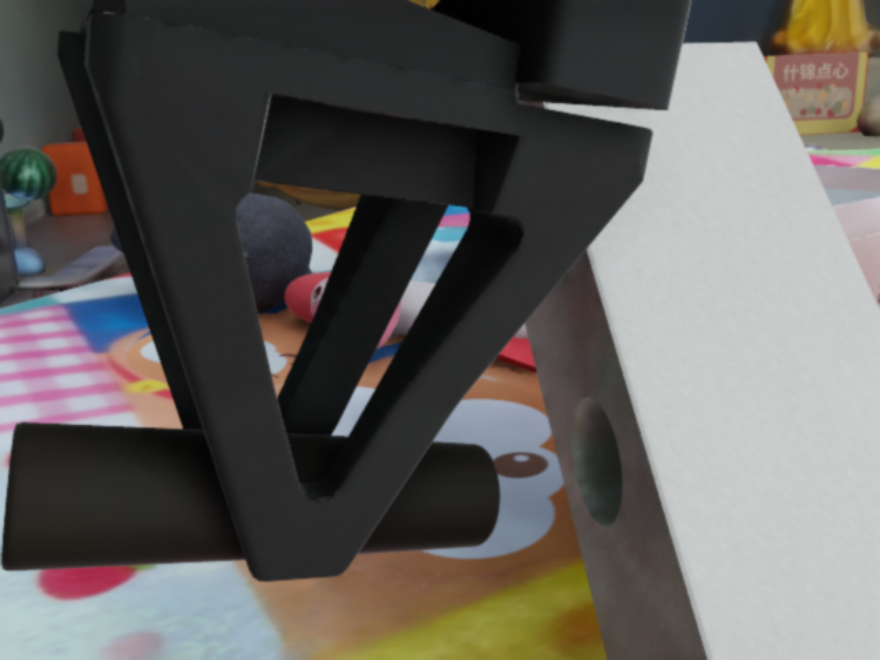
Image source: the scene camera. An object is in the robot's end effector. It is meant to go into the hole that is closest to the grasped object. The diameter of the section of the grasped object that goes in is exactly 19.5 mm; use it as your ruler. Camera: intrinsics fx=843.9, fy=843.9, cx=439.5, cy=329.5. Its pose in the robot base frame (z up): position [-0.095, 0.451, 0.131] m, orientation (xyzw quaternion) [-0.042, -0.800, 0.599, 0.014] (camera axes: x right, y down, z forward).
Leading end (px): (477, 494)
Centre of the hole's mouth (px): (595, 461)
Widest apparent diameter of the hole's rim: 130 px
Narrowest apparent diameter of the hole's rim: 46 px
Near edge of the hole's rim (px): (619, 457)
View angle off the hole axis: 69°
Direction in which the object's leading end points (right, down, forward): [0.90, 0.08, 0.42]
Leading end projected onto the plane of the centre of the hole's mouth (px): (601, 478)

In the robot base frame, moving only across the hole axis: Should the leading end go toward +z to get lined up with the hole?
Yes

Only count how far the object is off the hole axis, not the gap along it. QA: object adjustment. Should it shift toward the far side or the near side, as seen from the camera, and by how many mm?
Far side, 1.6 mm

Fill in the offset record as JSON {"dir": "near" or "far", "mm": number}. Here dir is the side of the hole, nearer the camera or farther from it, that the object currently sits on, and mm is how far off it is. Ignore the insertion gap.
{"dir": "near", "mm": 1.6}

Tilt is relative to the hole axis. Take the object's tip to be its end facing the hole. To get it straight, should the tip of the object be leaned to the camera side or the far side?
Lean it 15° to the camera side.

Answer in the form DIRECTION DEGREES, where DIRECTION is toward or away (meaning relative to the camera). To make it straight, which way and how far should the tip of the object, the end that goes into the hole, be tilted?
toward 15

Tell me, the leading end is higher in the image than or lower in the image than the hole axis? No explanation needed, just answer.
Lower

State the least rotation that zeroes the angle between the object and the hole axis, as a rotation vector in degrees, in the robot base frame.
[-2, 13, -10]

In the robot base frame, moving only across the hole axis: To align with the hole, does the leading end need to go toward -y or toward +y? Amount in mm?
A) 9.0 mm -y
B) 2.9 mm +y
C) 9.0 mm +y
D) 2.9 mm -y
D

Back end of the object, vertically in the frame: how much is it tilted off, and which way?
7°, up

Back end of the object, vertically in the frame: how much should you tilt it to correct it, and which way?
7°, down
